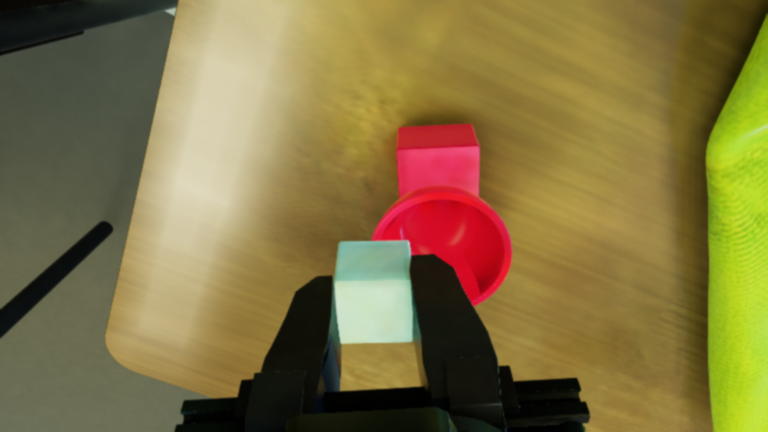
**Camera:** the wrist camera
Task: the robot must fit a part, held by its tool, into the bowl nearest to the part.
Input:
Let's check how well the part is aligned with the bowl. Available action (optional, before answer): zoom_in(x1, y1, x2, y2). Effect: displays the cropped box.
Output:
zoom_in(180, 12, 600, 432)
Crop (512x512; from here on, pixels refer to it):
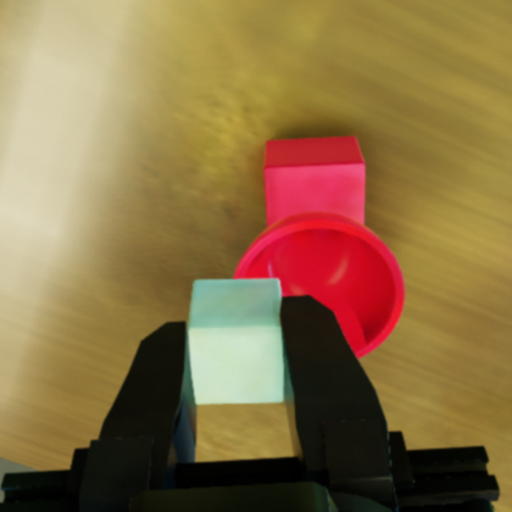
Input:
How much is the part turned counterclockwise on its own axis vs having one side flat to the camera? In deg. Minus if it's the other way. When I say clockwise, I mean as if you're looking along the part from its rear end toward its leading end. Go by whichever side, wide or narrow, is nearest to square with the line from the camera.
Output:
+2
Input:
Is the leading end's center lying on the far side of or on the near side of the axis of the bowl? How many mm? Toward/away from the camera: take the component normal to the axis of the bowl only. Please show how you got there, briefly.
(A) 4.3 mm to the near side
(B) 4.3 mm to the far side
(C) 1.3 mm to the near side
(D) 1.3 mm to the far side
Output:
Leading end at (237, 314), bowl at (317, 299)
Gap along the axis ≈ 1.7 mm
Pushed straight in, it lands at (237, 311)
Its miss has a component of 13.2 px to the far side
Scale that way ≈ 3.1 px/mm
Offset = 13.2 / 3.1 = 4.3 mm
So: B
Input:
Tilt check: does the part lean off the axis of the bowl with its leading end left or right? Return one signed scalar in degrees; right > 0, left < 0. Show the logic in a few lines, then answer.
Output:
Leading end at (237, 314)
20 mm back along its center line: (237, 359)
If it were straight, that would be at (232, 358)
The difference has a component of 4.7 px right
At about 4.04 px/mm, that's 4.7 / 4.04 = 1.2 mm
Its rear end leans asin(1.2 / 20) = 3° that way, so its leading end points left
So: -3
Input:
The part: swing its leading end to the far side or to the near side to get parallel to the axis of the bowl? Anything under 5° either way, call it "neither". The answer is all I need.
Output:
neither
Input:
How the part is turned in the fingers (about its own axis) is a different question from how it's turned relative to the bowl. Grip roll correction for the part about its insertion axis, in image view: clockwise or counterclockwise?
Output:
counterclockwise
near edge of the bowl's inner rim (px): (320, 228)
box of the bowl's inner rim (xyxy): [240, 229, 396, 361]
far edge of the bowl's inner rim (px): (314, 362)
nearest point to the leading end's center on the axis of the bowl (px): (317, 302)
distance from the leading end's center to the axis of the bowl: 22.2 mm
